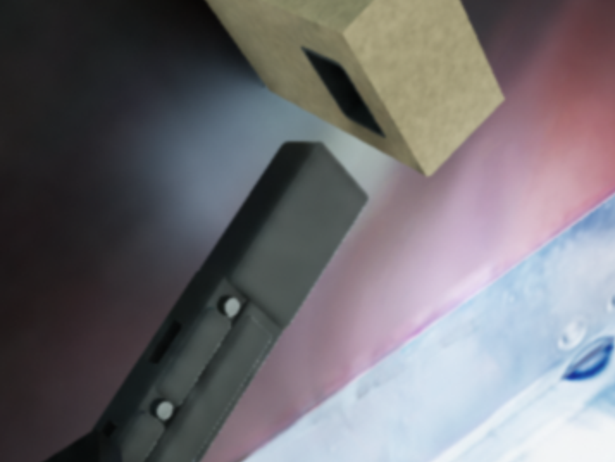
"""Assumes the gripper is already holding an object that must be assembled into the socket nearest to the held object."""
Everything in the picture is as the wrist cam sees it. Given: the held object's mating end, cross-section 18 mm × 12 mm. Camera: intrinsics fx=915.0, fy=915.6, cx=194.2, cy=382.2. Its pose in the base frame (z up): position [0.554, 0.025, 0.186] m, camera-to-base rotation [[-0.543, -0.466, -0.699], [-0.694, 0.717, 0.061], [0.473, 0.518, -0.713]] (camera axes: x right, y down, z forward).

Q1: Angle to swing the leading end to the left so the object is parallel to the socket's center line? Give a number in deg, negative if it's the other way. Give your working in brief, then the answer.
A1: Leading end at (328, 168)
50 mm back along its center line: (193, 375)
If it were straight, that would be at (155, 348)
The difference has a component of 43.9 px to the right
At about 5.06 px/mm, that's 43.9 / 5.06 = 8.7 mm
Its back end leans asin(8.7 / 50) = 10° that way, so its leading end points to the left
Answer: -10

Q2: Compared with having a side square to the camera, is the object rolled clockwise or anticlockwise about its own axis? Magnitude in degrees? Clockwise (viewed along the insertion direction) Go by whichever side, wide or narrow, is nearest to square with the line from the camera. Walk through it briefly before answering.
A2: Across its leading end, its midline runs from (302, 138) to (353, 196)
Square to the camera, that would run from (290, 143) to (366, 192)
So it's rolled about 34° clockwise
Answer: 34° clockwise

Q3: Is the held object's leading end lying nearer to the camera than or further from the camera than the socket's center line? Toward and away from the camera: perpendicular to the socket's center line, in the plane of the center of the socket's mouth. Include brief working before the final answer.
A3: Leading end at (328, 168), socket at (343, 92)
Gap along the axis ≈ 11.4 mm
Pushed straight in, it lands at (368, 126)
Its miss has a component of 5.6 px further from the camera
Scale that way ≈ 1.4 px/mm
Offset = 5.6 / 1.4 = 4.0 mm
Answer: further

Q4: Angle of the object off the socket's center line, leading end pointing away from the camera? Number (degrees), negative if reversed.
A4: 13

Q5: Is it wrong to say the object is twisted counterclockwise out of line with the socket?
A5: No

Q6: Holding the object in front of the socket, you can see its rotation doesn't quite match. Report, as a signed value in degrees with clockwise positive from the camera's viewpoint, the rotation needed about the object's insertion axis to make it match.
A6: +10 degrees

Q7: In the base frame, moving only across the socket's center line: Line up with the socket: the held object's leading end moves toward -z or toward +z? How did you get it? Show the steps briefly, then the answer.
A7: Move to the right ≈ -8.1 mm, along [-0.77, 0.00, 0.64]
Move further from the camera ≈ -4.0 mm, along [-0.64, 0.00, -0.77]
z: -8.1 × 0.64 + -4.0 × -0.77 = -2.1 mm
Answer: -z

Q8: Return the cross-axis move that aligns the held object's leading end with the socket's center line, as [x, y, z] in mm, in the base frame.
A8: [8.8, 0.0, -2.1]

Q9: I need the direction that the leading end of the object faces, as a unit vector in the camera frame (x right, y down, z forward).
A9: [0.54, -0.83, 0.14]

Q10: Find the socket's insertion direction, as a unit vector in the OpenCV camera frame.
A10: [0.69, -0.72, -0.06]

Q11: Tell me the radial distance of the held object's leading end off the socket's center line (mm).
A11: 9.1
